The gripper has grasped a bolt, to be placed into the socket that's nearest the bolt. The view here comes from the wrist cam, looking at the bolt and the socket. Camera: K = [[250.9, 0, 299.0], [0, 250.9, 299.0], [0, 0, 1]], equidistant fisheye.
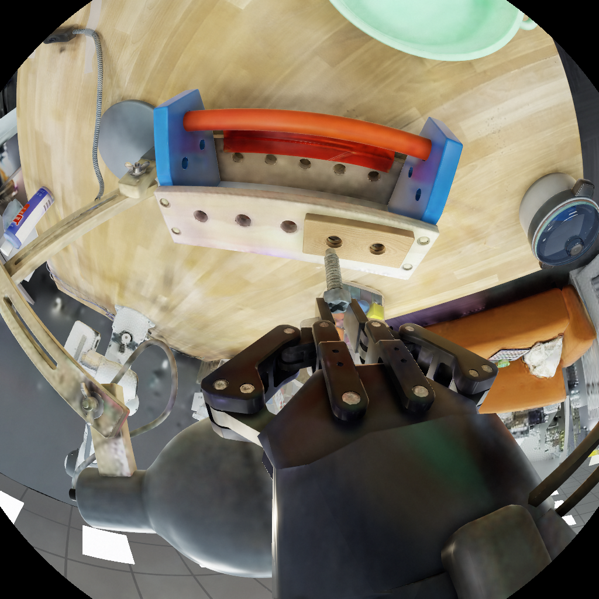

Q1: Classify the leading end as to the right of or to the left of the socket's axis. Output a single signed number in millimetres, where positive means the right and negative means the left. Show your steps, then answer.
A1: Leading end at [330, 251], socket at [334, 242]
Gap along the axis ≈ 9.4 mm
Pushed straight in, it lands at [331, 242]
Its miss has a component of 2.7 px to the left
Scale that way ≈ 1.23 px/mm
Offset = 2.7 / 1.23 = 2.2 mm
Answer: -2.2
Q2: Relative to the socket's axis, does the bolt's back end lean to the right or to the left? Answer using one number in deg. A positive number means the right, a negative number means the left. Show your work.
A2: Leading end at [330, 251]
50 mm back along its center line: [336, 306]
If it were straight, that would be at [324, 306]
The difference has a component of 12.3 px to the right
At about 1.48 px/mm, that's 12.3 / 1.48 = 8.3 mm
Its back end leans asin(8.3 / 50) = 10° that way, so its leading end points to the left
Answer: 10
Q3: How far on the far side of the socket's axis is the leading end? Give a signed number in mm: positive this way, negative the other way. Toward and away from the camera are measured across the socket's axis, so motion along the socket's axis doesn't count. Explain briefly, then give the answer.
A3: Leading end at [330, 251], socket at [334, 242]
Gap along the axis ≈ 9.4 mm
Pushed straight in, it lands at [331, 242]
Its miss has a component of 0.6 px further from the camera
Scale that way ≈ 0.85 px/mm
Offset = 0.6 / 0.85 = 0.7 mm
Answer: 0.7
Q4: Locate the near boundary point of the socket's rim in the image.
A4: [334, 236]
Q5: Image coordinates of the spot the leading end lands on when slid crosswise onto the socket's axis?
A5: [333, 250]
